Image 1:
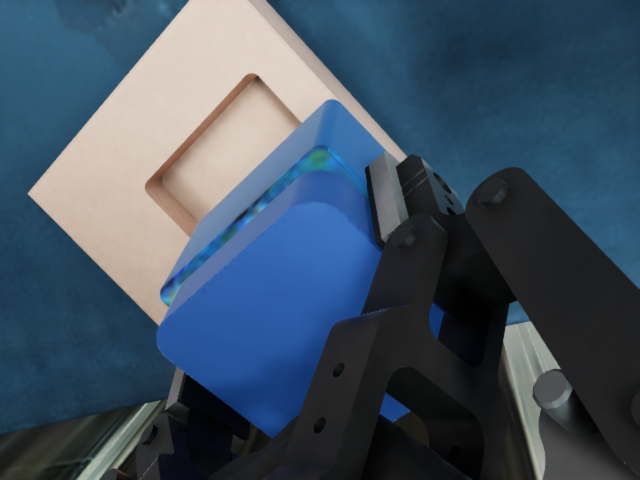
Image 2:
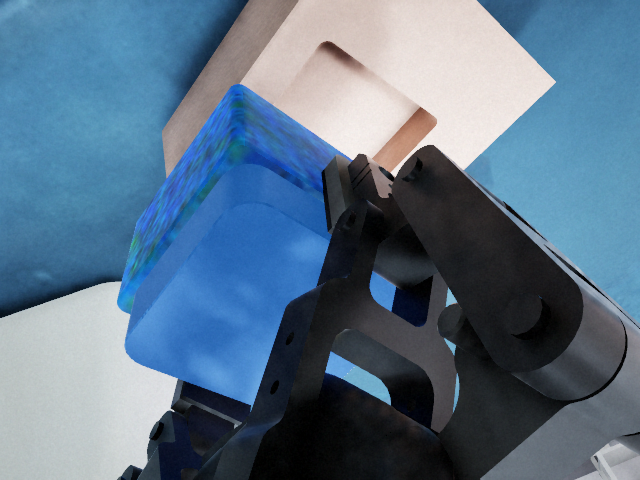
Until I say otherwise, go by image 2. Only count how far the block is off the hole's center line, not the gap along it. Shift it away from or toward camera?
Away

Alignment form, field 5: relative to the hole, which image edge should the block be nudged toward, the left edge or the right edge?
Right edge

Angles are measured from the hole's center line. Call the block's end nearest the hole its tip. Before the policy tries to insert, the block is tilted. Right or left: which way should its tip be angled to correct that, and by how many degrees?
Left, 4 degrees

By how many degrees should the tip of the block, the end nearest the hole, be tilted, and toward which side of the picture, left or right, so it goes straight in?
4° to the left

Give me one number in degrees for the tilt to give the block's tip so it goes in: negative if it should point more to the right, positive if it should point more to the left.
+4°

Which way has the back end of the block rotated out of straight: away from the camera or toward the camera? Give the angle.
Toward the camera, 12°

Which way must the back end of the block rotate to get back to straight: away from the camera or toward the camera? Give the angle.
Away from the camera, 12°
